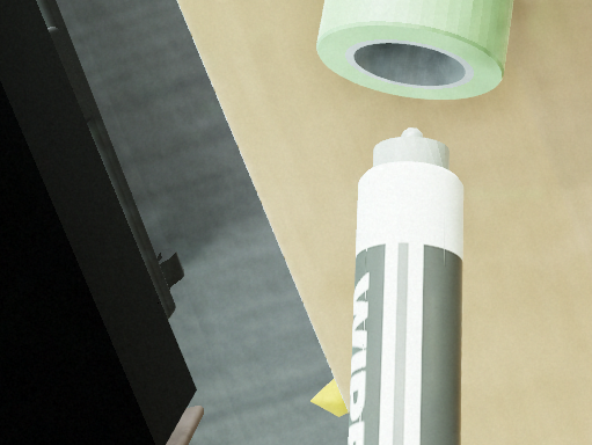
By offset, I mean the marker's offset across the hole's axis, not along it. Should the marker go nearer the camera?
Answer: No
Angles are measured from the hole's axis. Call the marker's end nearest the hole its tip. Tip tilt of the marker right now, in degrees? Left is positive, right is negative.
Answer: +7°
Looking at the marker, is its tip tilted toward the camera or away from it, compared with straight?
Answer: away
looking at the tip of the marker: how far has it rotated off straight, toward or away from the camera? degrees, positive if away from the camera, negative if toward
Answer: +6°
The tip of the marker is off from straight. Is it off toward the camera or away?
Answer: away
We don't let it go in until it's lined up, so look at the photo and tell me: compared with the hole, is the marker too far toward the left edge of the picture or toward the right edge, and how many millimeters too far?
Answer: Toward the right edge, 2 mm
